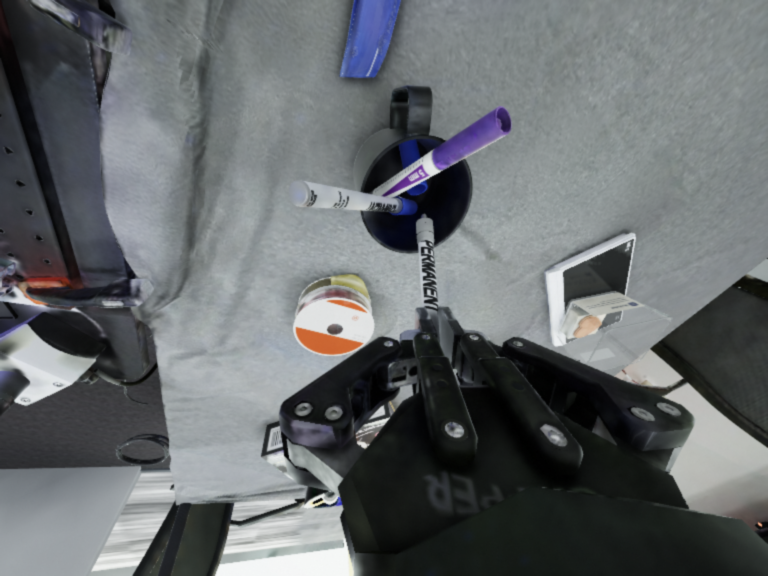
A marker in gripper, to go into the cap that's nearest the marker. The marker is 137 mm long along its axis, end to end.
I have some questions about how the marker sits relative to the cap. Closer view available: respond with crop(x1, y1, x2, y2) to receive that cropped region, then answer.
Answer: crop(350, 160, 470, 280)
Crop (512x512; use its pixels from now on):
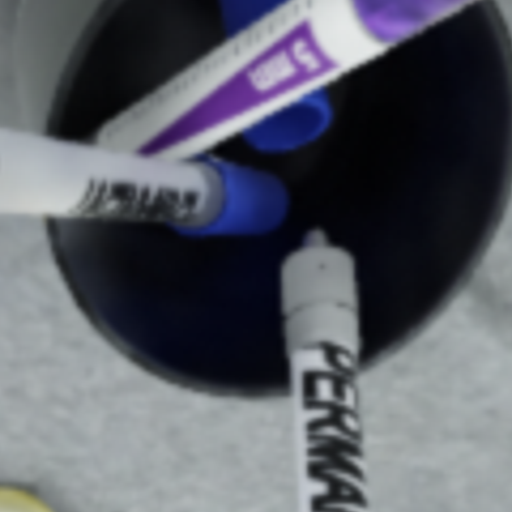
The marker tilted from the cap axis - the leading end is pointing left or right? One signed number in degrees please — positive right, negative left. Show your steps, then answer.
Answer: Leading end at (314, 231)
50 mm back along its center line: (331, 479)
If it were straight, that would be at (371, 490)
The difference has a component of 35.4 px left
At about 5.96 px/mm, that's 35.4 / 5.96 = 5.9 mm
Its back end leans asin(5.9 / 50) = 7° that way, so its leading end points right
Answer: 7
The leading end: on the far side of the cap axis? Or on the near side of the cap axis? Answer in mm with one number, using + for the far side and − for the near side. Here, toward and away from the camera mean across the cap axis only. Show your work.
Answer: Leading end at (314, 231), cap at (288, 126)
Gap along the axis ≈ 25.1 mm
Pushed straight in, it lands at (288, 111)
Its miss has a component of 13.9 px to the near side
Scale that way ≈ 2.91 px/mm
Offset = 13.9 / 2.91 = 4.8 mm
Answer: -4.8
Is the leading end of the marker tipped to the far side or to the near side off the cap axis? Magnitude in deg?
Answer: Far side, 11 degrees
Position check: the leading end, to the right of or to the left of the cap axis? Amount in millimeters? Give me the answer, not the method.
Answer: Right, 0.7 mm
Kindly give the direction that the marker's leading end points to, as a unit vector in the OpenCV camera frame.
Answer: [0.00, -0.93, 0.36]
